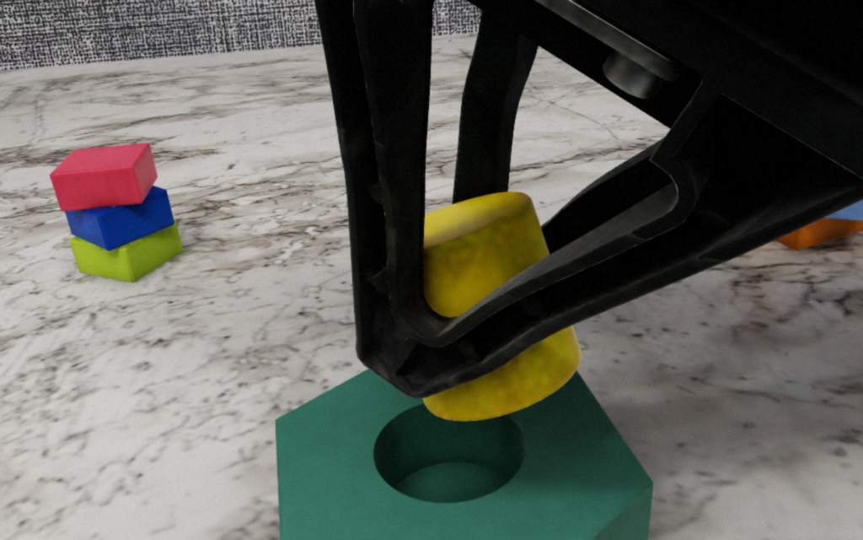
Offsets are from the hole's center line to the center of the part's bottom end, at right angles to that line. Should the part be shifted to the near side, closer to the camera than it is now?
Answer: No
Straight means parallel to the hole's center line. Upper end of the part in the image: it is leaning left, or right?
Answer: left
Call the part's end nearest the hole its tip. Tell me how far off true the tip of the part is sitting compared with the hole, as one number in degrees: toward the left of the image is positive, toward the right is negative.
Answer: -16.3°
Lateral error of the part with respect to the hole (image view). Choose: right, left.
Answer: Right
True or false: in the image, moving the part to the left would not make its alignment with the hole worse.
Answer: True
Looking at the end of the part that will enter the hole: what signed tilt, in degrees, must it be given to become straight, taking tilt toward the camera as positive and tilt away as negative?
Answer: -11.4°
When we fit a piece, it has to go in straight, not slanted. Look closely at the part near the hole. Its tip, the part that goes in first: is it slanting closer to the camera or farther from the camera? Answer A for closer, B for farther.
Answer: A
